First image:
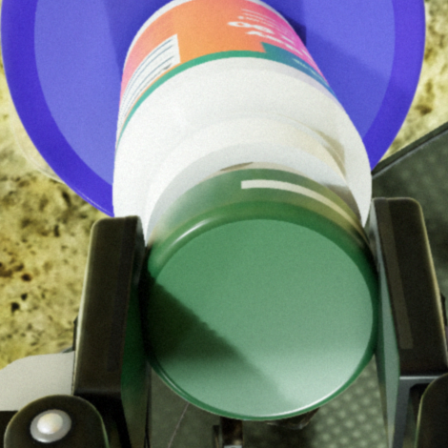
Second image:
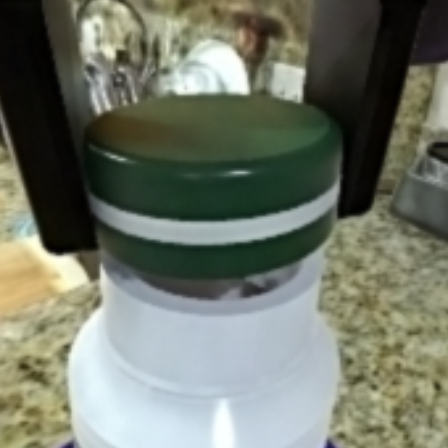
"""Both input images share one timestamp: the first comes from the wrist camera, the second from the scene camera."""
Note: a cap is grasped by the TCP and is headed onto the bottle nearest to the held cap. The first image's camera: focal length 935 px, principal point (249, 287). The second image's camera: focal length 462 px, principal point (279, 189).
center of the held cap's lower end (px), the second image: (217, 209)
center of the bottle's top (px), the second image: (216, 244)
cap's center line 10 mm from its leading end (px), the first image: (259, 306)
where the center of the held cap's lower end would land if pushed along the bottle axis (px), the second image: (215, 249)
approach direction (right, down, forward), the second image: [-0.11, 0.91, 0.40]
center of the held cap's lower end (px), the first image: (258, 276)

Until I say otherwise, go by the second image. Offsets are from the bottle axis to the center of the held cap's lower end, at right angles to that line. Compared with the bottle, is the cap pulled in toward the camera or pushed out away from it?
Pulled in
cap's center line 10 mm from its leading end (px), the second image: (215, 152)
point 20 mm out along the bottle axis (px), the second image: (222, 133)

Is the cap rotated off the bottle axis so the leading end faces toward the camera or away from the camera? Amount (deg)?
1° away
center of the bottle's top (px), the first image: (255, 247)
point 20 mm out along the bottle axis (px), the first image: (268, 302)
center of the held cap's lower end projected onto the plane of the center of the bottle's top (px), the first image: (253, 256)

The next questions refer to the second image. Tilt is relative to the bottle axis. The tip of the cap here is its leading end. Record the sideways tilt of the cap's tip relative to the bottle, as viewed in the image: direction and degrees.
Right, 5°

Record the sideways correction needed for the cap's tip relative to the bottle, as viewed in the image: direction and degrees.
Left, 5°

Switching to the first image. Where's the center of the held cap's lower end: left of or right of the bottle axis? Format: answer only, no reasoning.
left
